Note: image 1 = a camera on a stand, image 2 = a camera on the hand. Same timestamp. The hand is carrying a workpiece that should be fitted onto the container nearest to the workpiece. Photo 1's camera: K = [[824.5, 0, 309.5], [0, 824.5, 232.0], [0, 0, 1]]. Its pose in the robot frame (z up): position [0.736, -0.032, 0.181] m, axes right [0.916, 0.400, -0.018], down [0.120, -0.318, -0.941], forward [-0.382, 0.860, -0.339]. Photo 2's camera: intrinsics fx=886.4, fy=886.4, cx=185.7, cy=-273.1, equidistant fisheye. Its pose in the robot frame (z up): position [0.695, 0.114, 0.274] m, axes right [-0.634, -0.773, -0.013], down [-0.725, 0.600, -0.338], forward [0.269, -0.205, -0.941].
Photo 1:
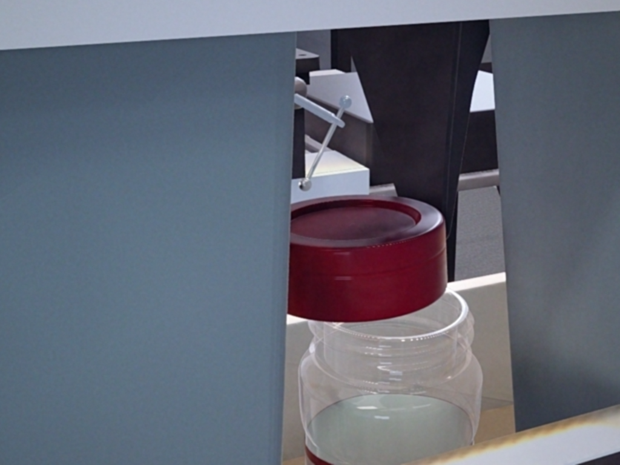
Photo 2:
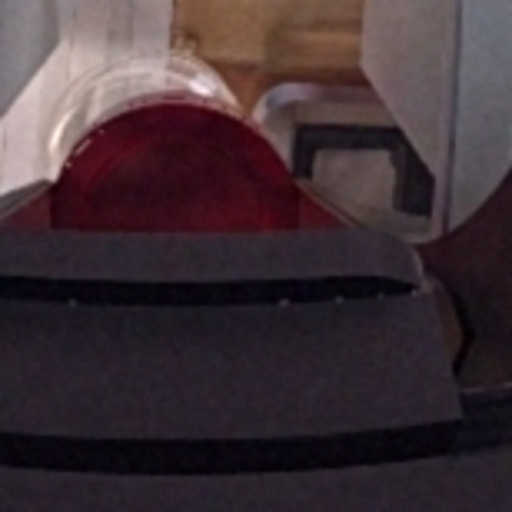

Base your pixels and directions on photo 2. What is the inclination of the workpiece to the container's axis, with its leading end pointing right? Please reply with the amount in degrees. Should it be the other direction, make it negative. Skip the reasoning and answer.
-1
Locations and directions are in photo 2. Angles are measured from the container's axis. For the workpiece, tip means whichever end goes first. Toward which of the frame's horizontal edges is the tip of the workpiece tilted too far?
Toward the top edge
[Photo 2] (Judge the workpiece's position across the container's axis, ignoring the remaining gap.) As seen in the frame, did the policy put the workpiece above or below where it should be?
Below
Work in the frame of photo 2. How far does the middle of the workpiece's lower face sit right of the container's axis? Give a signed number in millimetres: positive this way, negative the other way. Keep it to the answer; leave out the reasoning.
6.7
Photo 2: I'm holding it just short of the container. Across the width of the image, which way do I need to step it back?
To the left.
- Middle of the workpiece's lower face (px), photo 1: [353, 285]
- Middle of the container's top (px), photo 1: [391, 304]
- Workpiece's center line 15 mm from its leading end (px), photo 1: [350, 225]
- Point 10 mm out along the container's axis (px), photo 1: [391, 266]
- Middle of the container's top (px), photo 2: [140, 166]
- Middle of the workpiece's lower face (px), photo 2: [175, 202]
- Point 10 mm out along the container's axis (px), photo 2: [137, 174]
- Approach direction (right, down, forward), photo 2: [0.01, 0.34, 0.94]
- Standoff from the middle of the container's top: 4.1 mm
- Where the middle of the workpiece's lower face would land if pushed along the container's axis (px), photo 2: [175, 198]
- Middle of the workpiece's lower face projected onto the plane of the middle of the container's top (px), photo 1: [353, 300]
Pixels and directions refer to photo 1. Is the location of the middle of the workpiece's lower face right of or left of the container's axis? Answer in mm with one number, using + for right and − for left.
-9.1
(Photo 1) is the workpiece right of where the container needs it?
no
